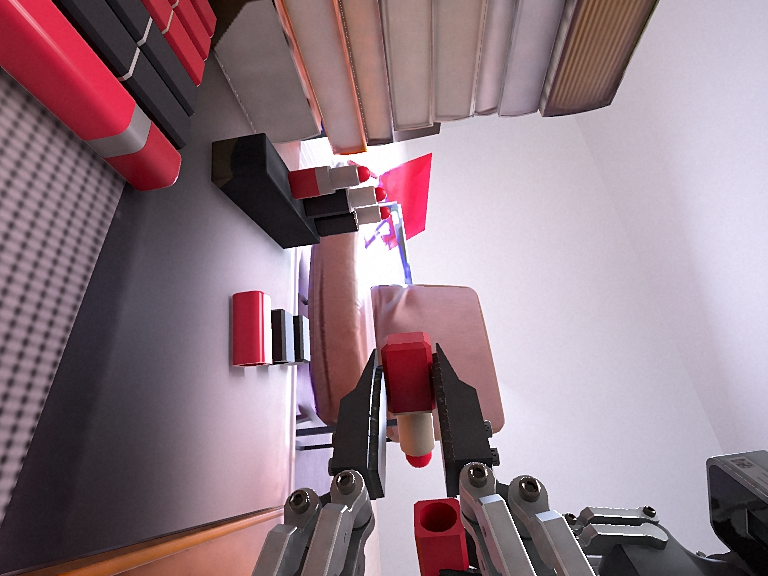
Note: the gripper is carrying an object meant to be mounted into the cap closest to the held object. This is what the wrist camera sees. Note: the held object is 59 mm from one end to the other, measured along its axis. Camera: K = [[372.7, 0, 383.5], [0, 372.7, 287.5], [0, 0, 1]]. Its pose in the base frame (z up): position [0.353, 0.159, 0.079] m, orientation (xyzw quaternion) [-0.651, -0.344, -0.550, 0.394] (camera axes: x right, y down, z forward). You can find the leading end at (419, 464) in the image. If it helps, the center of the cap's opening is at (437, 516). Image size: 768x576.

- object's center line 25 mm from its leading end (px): (413, 412)

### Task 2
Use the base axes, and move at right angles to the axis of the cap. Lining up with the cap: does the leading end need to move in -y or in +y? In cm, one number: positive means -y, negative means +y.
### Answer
0.9

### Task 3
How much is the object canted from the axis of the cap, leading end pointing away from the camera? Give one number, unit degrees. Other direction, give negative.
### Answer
-1

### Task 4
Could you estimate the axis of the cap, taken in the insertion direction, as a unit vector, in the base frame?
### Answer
[0.95, -0.30, 0.00]
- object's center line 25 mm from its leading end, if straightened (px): (412, 413)

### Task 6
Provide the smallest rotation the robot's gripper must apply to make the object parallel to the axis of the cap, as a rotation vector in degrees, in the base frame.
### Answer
[-1, -2, 1]

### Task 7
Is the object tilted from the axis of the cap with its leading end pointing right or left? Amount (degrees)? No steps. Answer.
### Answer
2 deg left

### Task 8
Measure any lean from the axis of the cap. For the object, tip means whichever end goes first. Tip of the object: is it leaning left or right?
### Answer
Left.

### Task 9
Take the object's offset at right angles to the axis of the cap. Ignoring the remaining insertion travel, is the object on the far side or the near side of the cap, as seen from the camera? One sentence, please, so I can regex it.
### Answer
It is on the far side.

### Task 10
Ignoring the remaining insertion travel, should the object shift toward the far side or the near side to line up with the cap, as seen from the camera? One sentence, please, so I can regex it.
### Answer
It should shift toward the near side.
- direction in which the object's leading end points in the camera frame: [0.12, 0.98, 0.14]
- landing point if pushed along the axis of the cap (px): (425, 501)
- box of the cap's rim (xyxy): [418, 502, 457, 532]

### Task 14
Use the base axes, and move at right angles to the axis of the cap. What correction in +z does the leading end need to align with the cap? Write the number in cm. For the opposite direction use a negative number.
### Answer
0.5
